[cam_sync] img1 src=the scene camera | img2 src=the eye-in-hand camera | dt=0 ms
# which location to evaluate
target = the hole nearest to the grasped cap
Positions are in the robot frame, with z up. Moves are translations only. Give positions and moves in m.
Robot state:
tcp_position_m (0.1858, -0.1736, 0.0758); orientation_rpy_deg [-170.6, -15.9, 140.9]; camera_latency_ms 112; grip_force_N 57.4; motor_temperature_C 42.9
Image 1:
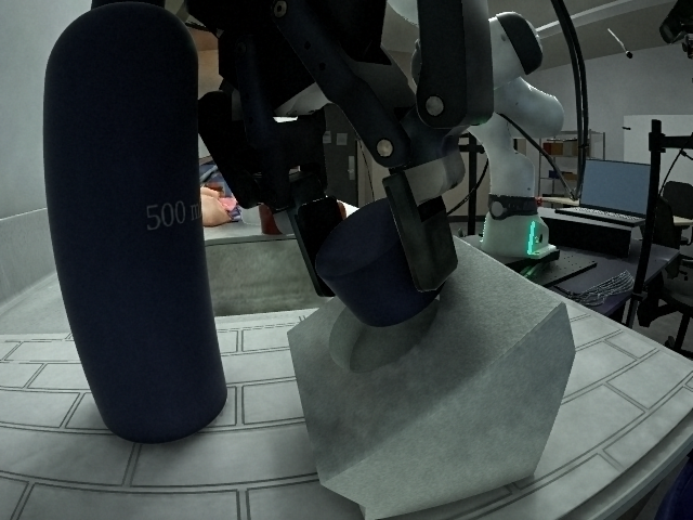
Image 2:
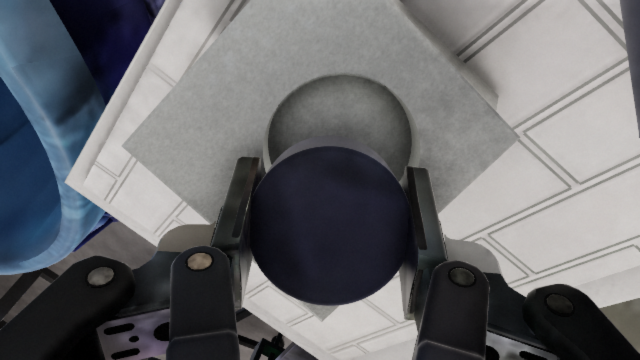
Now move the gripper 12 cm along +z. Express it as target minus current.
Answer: (0.0000, 0.0000, 0.1200)
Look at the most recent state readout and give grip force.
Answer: 57.4 N
